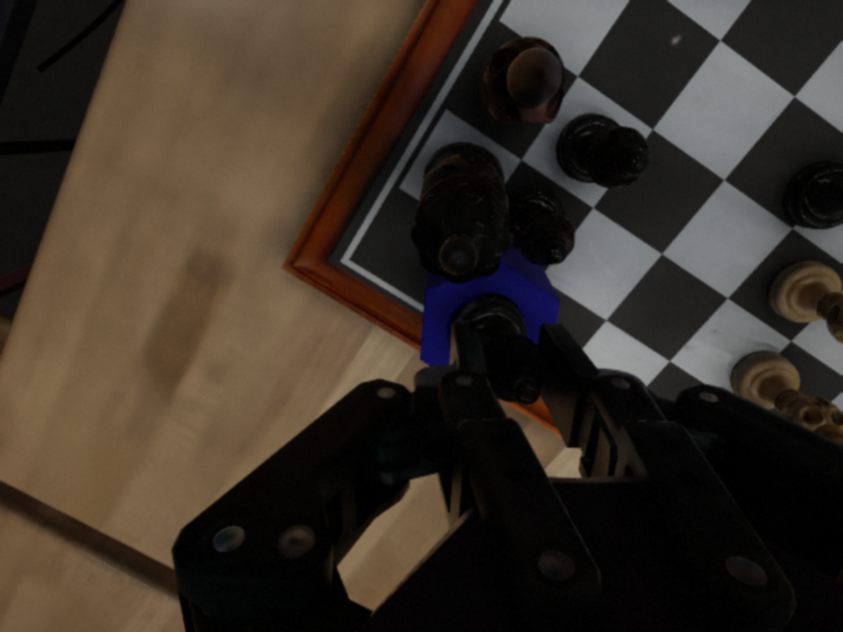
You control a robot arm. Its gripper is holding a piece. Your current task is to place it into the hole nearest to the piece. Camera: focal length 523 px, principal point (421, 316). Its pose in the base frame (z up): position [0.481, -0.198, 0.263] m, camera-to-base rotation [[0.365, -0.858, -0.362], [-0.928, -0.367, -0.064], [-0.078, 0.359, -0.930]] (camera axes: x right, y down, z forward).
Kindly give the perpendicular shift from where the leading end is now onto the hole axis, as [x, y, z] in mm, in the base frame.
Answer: [-1.2, 0.2, 0.0]

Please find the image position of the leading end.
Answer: (490, 334)

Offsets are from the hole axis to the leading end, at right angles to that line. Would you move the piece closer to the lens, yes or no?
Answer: No

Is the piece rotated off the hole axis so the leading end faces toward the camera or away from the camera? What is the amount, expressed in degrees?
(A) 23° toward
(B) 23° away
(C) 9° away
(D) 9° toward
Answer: C

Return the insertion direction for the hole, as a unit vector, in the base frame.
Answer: [0.00, 0.00, -1.00]

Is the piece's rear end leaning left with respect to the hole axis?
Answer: No

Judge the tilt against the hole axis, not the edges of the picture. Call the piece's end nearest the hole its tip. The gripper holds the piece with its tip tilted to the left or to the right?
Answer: The tip is tilted to the left.

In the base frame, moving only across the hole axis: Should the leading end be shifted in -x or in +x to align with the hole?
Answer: -x

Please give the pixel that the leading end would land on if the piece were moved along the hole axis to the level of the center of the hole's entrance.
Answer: (489, 329)

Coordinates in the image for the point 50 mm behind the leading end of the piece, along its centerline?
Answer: (514, 372)

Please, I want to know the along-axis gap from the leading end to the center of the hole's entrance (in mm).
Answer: 4.6 mm

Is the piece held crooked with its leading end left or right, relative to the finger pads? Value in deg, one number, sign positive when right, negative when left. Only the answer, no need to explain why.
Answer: 1

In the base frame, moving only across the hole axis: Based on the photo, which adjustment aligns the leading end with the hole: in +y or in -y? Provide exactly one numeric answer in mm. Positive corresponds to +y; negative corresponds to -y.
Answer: 0.2

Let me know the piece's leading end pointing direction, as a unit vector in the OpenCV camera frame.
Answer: [-0.02, -0.19, 0.98]

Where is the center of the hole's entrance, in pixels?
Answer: (487, 332)

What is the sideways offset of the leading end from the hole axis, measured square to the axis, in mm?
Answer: 1.3 mm
